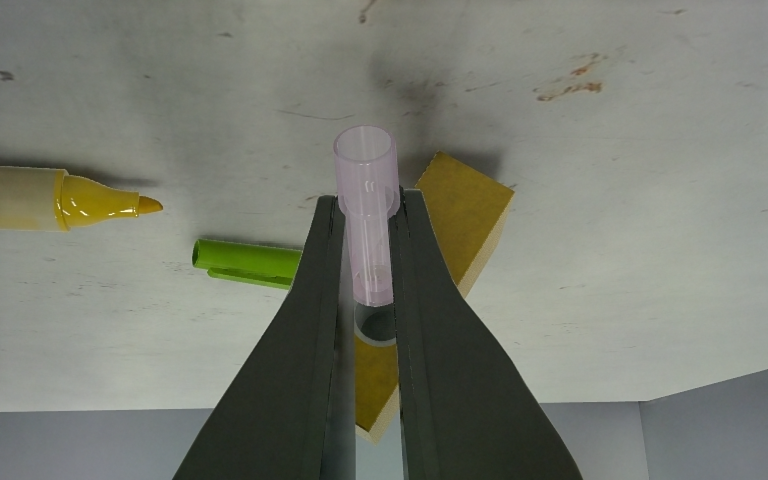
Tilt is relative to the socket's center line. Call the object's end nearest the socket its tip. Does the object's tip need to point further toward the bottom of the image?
No
